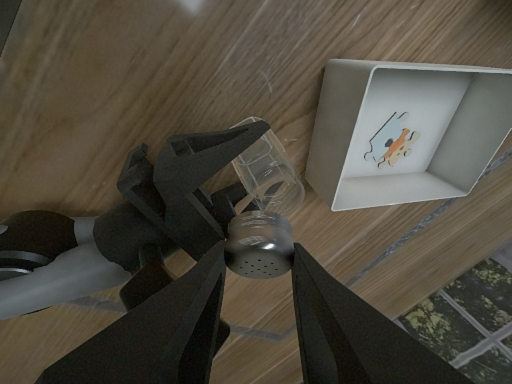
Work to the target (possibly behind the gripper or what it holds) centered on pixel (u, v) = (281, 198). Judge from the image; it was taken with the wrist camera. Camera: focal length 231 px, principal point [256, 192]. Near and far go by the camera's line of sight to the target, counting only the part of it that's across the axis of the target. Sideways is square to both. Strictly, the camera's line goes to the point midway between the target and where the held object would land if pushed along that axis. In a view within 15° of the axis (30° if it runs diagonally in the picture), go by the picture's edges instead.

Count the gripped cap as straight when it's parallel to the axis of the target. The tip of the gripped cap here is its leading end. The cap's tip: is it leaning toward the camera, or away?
toward
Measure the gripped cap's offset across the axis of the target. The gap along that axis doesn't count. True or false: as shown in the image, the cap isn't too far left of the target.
False
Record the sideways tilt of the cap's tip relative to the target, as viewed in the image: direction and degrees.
Right, 19°
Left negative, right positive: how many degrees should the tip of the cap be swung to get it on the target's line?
-19°
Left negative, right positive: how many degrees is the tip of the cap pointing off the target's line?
19°
